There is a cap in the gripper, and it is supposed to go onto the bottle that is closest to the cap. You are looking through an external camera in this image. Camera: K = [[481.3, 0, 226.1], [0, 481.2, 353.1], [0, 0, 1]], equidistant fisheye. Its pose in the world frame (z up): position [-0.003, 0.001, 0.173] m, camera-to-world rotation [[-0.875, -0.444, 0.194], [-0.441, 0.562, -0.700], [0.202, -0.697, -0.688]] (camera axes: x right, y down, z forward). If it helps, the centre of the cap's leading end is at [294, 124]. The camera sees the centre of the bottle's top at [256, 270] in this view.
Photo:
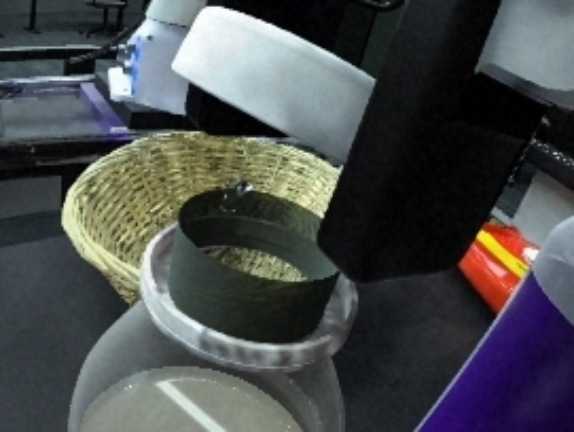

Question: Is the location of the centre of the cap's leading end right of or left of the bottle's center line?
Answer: left
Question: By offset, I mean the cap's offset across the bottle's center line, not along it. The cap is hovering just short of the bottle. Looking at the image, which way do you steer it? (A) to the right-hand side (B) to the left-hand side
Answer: A
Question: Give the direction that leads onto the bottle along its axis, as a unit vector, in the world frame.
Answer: [0.00, 0.00, -1.00]
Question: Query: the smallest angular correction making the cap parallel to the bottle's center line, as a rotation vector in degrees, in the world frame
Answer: [-13, 9, 0]
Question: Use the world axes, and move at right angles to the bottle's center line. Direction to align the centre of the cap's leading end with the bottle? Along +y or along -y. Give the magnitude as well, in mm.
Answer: 0.6 mm -y
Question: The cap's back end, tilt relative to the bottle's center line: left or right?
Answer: right
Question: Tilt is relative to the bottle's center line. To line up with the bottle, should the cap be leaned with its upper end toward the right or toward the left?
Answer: Its upper end should be leaned toward the left.
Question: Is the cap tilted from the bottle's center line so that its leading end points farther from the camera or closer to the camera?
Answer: closer
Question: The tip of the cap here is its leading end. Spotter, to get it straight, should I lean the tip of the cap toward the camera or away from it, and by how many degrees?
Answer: Away from the camera, 10.4°
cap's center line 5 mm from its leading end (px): [312, 91]
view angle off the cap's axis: 85.5 degrees
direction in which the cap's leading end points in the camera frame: [-0.43, 0.73, 0.53]
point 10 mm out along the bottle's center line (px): [272, 215]
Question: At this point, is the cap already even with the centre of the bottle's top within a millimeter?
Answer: no
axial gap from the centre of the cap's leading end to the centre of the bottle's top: 24.3 mm
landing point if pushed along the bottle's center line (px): [251, 270]
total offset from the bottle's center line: 0.8 mm
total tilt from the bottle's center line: 16.1 degrees
